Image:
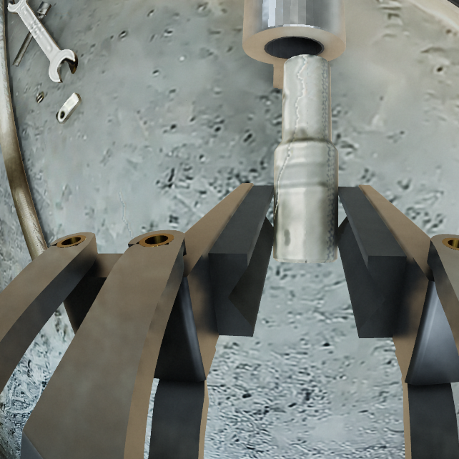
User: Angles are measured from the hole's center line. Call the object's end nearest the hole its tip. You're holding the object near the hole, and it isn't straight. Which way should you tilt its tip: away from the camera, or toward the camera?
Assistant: toward
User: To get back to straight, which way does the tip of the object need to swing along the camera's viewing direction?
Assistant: Toward the camera
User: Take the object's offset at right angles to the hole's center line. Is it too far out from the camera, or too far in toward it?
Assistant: Too far out from the camera, 2.9 mm.
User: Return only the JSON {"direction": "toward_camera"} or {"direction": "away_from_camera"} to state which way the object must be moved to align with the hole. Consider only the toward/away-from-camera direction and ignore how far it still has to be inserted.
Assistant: {"direction": "toward_camera"}
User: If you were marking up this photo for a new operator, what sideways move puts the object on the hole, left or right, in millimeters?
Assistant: Left, 4.8 mm
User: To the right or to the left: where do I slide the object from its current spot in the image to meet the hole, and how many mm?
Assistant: To the left, 4.8 mm
